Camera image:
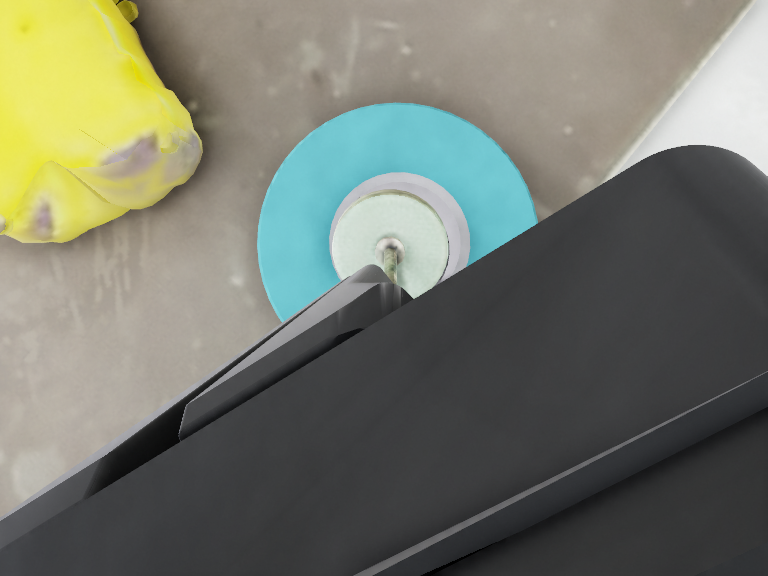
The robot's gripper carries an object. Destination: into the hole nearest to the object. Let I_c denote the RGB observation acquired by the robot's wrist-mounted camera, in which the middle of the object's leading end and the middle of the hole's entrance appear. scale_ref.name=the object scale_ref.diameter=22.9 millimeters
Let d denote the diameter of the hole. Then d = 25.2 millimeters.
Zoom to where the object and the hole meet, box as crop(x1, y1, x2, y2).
crop(220, 170, 470, 420)
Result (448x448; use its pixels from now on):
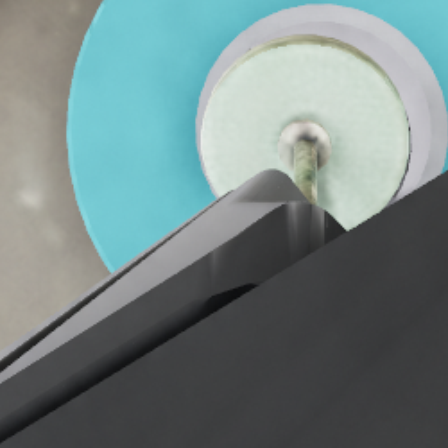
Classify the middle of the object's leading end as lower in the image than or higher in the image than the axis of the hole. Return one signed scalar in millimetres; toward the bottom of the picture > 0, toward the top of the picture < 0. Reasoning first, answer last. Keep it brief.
Bottom at [305, 132], hole at [322, 129]
Gap along the axis ≈ 4.5 mm
Pushed straight in, it lands at [303, 136]
Its miss has a component of 6.8 px toward the bottom of the picture
Scale that way ≈ 8.63 px/mm
Offset = 6.8 / 8.63 = 0.8 mm
So: +0.8
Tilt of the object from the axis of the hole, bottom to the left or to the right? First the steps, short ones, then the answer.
Bottom at [305, 132]
10 mm back along its center line: [303, 159]
If it were straight, that would be at [311, 123]
The difference has a component of 8.2 px to the left
At about 9.41 px/mm, that's 8.2 / 9.41 = 0.9 mm
Its back end leans asin(0.9 / 10) = 5° that way, so its bottom points to the right
So: right
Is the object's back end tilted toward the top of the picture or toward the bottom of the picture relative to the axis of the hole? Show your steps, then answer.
Bottom at [305, 132]
10 mm back along its center line: [303, 159]
If it were straight, that would be at [311, 123]
The difference has a component of 34.6 px toward the bottom of the picture
At about 9.4 px/mm, that's 34.6 / 9.4 = 3.7 mm
Its back end leans asin(3.7 / 10) = 22° that way, so its bottom points toward the top of the picture
So: down
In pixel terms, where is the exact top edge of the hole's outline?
[322, 21]
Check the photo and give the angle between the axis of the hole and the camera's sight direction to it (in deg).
7
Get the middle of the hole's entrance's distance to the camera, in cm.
17.5 cm
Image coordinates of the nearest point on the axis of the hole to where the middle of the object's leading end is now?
[325, 126]
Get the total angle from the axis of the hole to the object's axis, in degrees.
22
